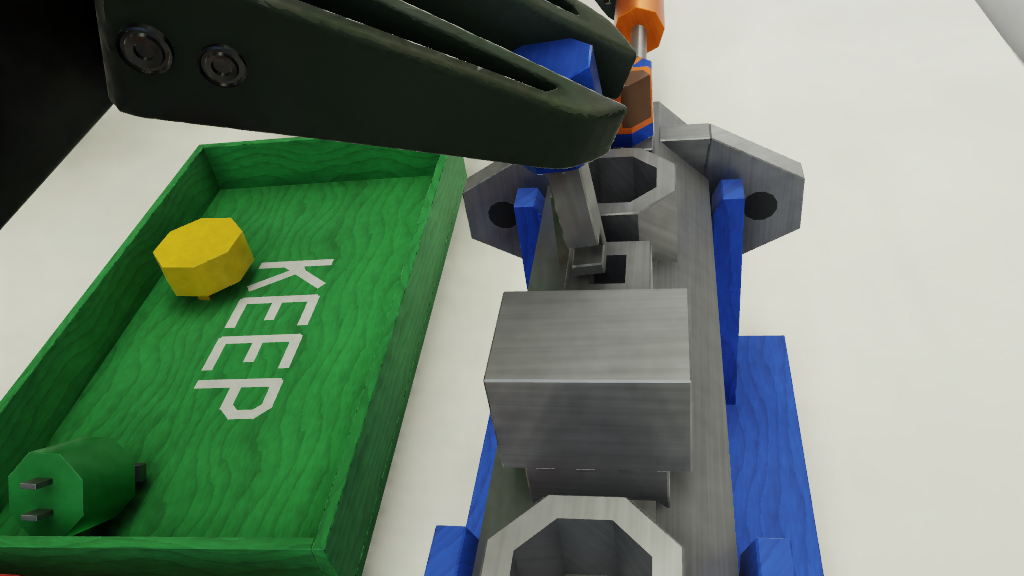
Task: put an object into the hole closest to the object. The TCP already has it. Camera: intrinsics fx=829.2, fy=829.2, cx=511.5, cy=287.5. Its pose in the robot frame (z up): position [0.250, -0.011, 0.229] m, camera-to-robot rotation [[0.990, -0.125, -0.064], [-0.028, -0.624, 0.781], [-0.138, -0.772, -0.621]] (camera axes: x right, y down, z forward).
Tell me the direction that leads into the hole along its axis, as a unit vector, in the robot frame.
[0.00, 0.00, -1.00]
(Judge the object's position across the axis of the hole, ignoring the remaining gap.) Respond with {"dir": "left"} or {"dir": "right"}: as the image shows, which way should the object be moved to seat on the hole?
{"dir": "right"}
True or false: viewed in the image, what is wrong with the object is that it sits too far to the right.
False
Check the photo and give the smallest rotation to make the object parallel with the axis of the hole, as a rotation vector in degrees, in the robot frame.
[-3, 7, 0]
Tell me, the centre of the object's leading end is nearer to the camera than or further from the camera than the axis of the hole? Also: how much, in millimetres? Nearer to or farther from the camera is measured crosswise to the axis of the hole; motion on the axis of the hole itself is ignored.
1.3 mm further
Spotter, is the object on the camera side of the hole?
No
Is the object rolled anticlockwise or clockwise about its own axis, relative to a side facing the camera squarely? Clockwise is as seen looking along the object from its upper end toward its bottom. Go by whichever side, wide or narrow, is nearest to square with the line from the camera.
clockwise
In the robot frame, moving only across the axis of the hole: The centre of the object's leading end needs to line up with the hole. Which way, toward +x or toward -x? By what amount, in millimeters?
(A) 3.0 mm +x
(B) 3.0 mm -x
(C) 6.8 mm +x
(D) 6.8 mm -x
A
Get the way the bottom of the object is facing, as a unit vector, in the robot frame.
[0.12, 0.05, -0.99]
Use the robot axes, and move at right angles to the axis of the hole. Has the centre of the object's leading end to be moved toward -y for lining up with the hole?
yes
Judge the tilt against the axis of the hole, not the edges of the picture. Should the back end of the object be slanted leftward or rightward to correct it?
It should be slanted rightward.
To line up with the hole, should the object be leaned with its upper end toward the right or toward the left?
Its upper end should be leaned toward the right.
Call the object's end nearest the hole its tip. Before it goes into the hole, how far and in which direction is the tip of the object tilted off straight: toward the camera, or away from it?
3° away from the camera
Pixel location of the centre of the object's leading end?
(591, 261)
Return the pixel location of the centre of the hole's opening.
(608, 269)
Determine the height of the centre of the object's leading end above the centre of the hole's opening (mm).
1.3
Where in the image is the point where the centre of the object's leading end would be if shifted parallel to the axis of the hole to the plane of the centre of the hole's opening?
(591, 266)
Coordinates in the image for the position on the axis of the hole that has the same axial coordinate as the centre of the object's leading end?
(607, 263)
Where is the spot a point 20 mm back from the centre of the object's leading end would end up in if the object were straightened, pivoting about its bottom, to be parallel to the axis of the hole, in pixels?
(582, 170)
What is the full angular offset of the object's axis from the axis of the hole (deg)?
7
